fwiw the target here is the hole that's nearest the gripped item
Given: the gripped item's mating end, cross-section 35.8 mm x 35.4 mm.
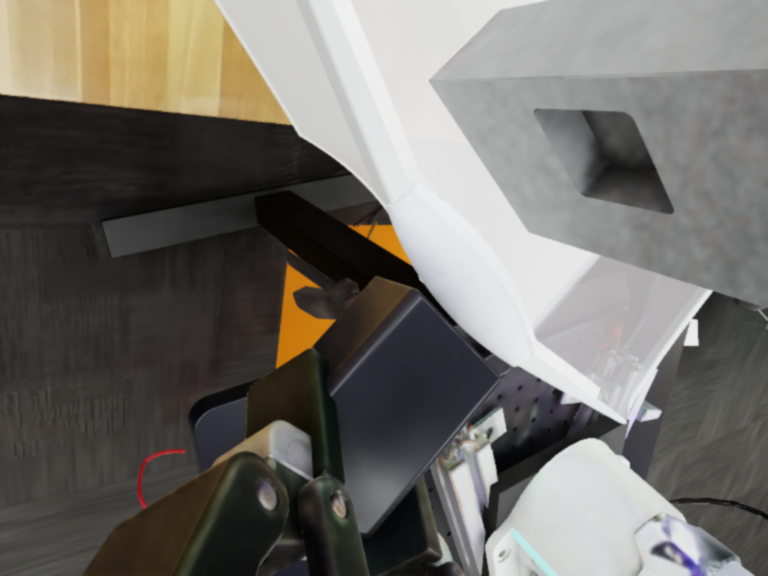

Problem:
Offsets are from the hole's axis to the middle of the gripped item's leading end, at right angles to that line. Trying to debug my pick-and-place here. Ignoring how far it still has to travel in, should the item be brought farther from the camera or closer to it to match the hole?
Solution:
Closer
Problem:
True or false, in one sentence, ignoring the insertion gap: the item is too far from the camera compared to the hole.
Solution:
True, it is too far from the camera.
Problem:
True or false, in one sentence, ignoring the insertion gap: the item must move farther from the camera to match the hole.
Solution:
False, it must not move farther from the camera.
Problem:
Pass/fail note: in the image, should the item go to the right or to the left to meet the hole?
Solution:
To the right
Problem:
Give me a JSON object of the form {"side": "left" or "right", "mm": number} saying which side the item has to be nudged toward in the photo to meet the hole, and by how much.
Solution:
{"side": "right", "mm": 3.3}
